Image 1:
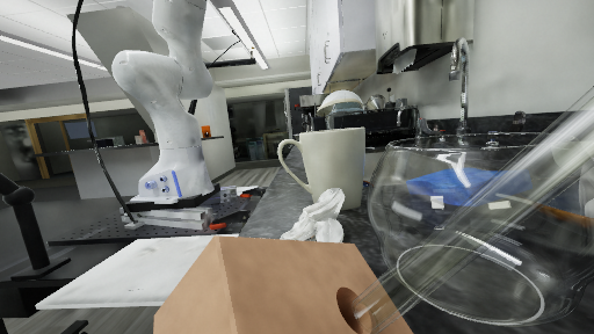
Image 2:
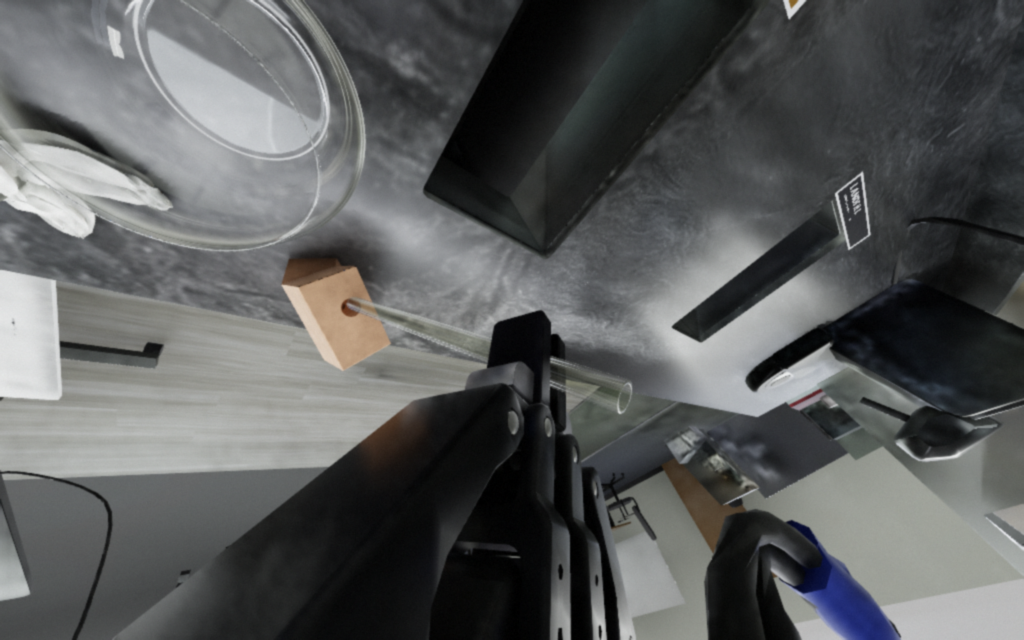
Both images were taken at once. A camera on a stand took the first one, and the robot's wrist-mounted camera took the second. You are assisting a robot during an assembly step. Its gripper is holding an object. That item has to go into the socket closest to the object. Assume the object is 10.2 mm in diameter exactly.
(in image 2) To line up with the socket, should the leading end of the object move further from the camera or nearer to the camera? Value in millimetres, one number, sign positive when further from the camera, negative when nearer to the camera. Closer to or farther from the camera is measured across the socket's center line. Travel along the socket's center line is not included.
-1
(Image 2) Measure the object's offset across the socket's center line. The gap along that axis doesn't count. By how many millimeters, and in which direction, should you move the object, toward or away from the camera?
1 mm toward the camera
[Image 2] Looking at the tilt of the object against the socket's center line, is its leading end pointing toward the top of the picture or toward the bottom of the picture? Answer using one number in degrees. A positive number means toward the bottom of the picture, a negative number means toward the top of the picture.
-3
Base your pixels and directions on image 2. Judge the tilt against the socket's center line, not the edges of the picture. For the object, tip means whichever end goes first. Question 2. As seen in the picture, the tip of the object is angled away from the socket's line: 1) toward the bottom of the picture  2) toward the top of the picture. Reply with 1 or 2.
2
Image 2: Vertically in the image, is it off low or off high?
High
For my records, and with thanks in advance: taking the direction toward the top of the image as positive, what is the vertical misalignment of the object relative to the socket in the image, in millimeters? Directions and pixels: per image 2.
+4 mm
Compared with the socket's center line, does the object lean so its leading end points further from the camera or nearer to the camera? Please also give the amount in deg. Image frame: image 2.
1° further
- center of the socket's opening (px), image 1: (354, 309)
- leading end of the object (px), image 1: (365, 316)
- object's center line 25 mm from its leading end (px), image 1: (426, 265)
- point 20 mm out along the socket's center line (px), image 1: (403, 272)
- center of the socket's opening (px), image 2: (351, 307)
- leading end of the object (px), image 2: (353, 303)
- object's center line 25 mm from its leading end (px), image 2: (367, 308)
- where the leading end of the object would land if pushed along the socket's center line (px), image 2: (353, 303)
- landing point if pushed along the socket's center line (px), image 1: (363, 317)
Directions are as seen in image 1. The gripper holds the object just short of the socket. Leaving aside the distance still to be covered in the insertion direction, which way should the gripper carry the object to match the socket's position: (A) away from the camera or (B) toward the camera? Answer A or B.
B
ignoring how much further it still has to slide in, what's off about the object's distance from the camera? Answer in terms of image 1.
it's too far
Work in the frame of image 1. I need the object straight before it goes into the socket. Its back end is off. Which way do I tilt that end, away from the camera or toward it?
Away from the camera.
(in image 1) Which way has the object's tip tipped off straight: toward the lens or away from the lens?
Away from the lens, by 2°.
